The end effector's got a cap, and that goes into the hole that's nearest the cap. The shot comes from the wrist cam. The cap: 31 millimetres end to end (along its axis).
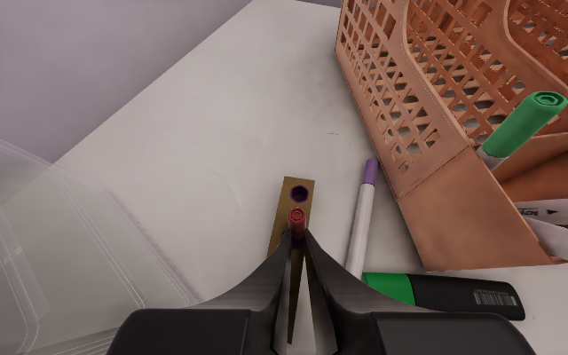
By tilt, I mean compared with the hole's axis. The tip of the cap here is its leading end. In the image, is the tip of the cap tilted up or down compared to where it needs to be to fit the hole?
down
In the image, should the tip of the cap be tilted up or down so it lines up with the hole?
up
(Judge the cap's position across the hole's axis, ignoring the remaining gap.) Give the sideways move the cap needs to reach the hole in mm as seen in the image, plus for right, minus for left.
-4.8 mm
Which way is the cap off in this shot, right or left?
It's off to the right.
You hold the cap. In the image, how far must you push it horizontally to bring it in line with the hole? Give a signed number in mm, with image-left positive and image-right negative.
+4.8 mm
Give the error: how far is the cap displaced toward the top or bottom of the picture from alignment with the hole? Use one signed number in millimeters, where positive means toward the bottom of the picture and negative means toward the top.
-5.3 mm
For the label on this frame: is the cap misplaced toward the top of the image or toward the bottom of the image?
Top
